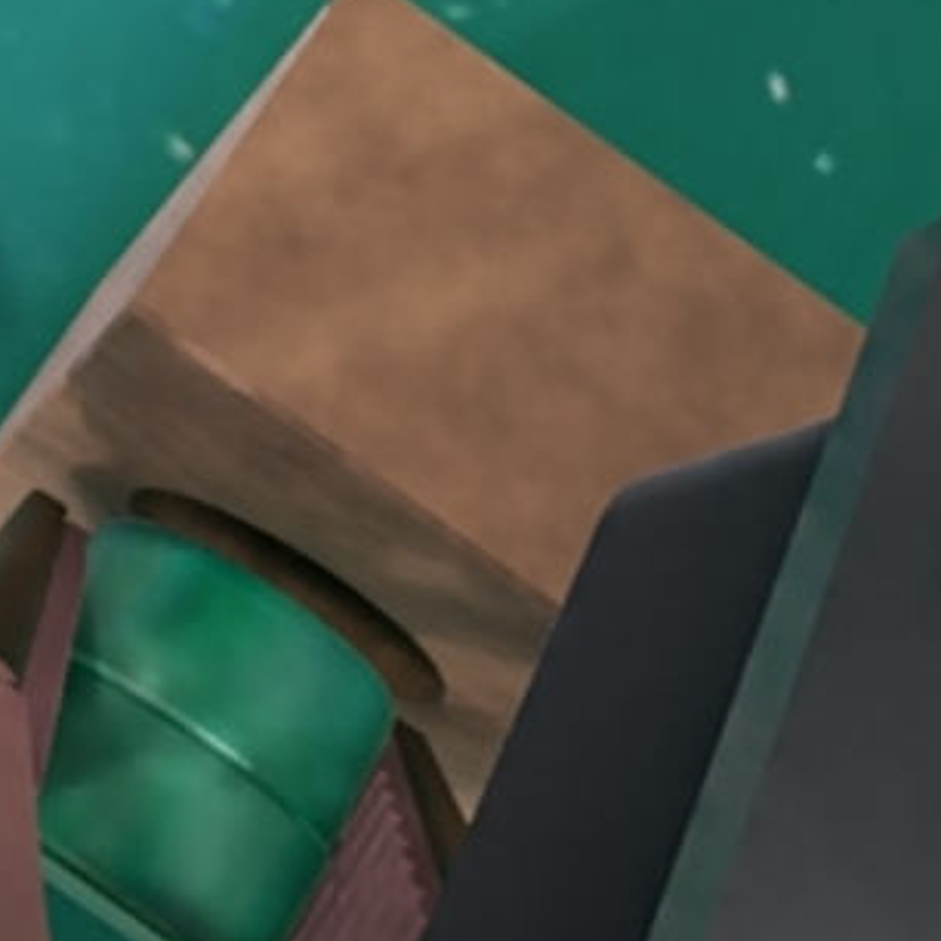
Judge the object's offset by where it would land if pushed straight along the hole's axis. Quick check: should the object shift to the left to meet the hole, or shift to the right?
It should shift to the right.
